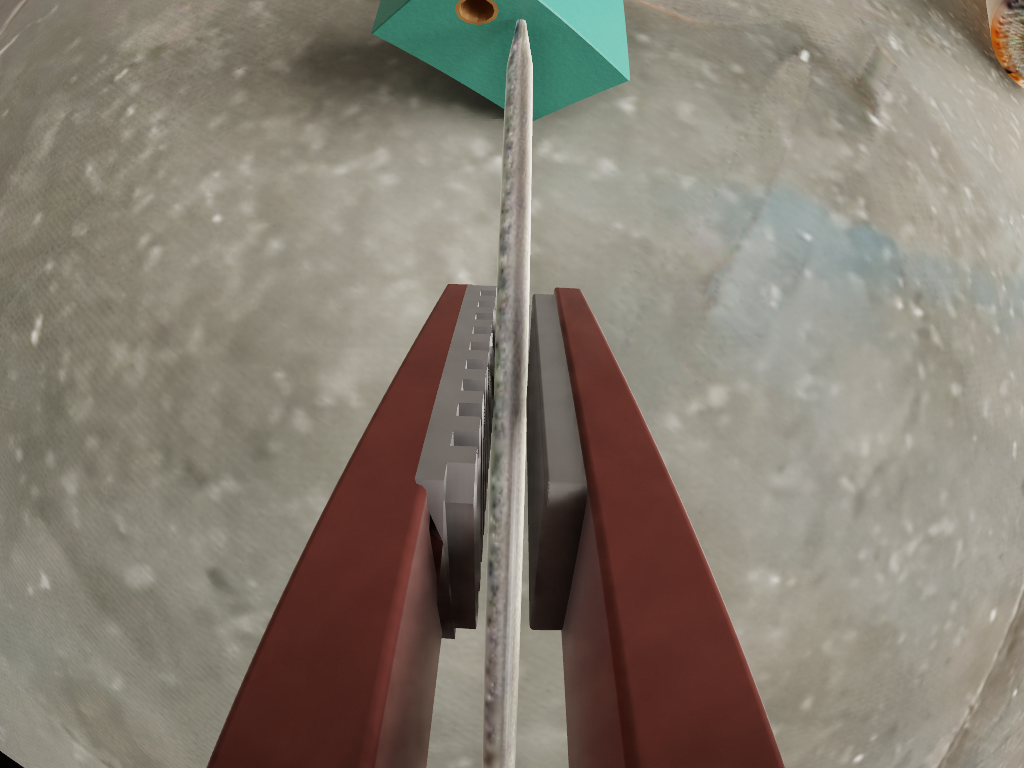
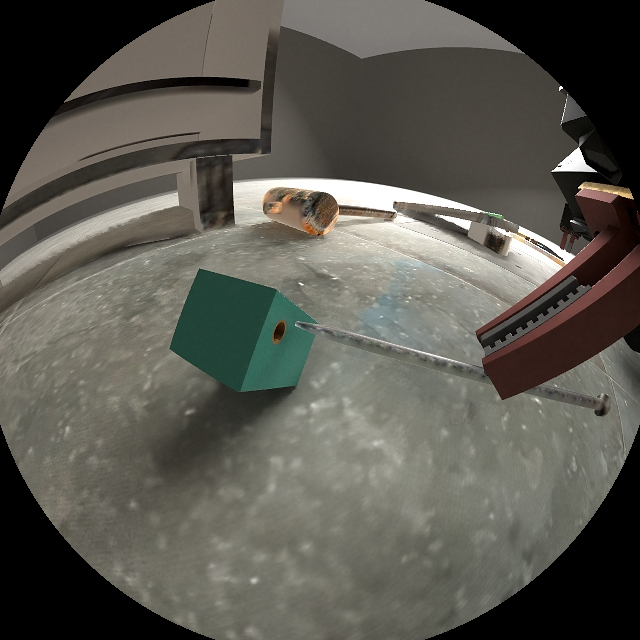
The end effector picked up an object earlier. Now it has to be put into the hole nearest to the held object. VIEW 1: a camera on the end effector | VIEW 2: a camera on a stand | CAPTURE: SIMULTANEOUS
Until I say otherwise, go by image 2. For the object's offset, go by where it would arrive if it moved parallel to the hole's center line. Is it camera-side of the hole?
No.
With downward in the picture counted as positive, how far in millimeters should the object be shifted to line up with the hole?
+5.0 mm
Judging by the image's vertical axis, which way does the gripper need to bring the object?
Down
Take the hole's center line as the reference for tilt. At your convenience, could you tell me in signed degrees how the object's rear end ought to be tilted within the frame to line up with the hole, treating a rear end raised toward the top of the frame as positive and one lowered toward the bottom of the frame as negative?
-2.3°
